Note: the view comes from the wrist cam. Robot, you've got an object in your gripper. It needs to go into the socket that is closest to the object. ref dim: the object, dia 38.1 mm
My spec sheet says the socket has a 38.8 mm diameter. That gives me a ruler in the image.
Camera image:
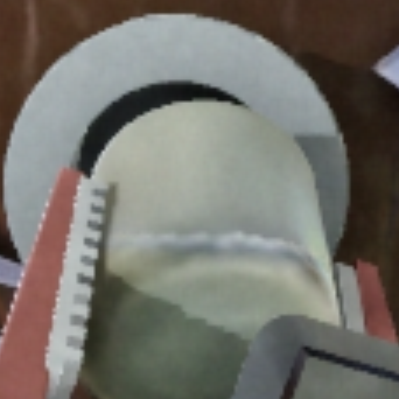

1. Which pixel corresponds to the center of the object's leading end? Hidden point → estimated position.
(202, 198)

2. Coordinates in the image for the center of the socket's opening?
(178, 192)

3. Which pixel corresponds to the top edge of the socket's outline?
(177, 80)

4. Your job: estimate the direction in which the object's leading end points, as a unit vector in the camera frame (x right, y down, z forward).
[-0.03, -0.56, 0.83]

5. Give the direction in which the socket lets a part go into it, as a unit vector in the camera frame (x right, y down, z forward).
[-0.06, -0.23, 0.97]

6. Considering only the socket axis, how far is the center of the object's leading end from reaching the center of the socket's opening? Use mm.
Can't tell exactly when looking along the axis: about 1 to 20 mm. A side view would help.

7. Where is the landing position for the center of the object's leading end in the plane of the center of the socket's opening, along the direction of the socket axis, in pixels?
(201, 191)

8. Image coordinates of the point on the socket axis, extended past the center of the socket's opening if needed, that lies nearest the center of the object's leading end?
(179, 199)

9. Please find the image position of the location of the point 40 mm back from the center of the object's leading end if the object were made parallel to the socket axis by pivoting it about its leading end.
(214, 251)

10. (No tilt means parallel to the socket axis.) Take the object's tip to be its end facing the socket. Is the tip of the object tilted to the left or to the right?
The tip is tilted to the right.

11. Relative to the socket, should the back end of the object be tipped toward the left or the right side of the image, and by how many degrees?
Toward the right side, 2 degrees

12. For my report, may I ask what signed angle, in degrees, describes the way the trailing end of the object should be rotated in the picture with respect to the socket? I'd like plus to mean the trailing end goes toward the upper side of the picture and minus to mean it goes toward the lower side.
+21°

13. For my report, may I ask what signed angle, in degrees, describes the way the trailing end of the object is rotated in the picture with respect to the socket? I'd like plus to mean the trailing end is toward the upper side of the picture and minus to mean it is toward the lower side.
-21°

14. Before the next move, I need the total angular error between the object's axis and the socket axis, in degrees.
21 degrees
